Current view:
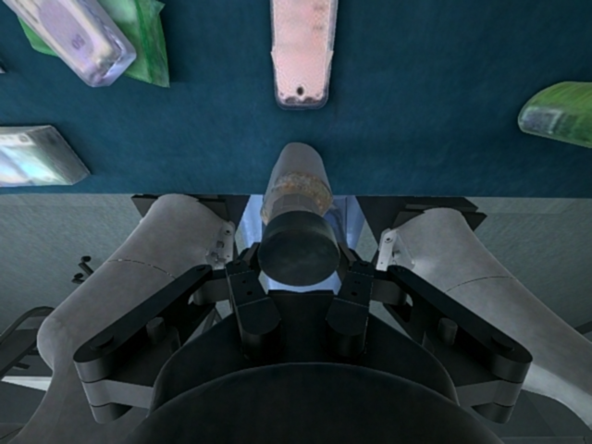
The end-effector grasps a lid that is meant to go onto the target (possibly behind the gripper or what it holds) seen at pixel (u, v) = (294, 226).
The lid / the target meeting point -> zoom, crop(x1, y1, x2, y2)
crop(240, 170, 360, 290)
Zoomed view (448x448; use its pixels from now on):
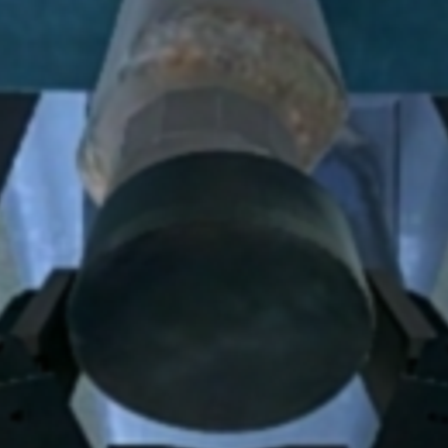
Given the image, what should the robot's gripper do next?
Swing the lid's tail end 4.4 degrees away from the camera, pivoting on its leading end. Shift the lid 4.0 mm left and 10.2 mm away from the camera. Then slide it straight on.
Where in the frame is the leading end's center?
(220, 263)
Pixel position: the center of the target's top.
(205, 211)
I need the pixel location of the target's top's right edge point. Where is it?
(305, 213)
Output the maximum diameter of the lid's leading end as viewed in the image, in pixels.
267 px
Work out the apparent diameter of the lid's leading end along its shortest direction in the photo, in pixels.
204 px
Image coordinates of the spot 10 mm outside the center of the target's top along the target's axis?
(204, 236)
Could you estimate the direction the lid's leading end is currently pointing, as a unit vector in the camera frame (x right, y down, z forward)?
[0.01, -0.57, 0.82]
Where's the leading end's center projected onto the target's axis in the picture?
(202, 293)
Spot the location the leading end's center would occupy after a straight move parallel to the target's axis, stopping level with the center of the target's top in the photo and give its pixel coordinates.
(220, 182)
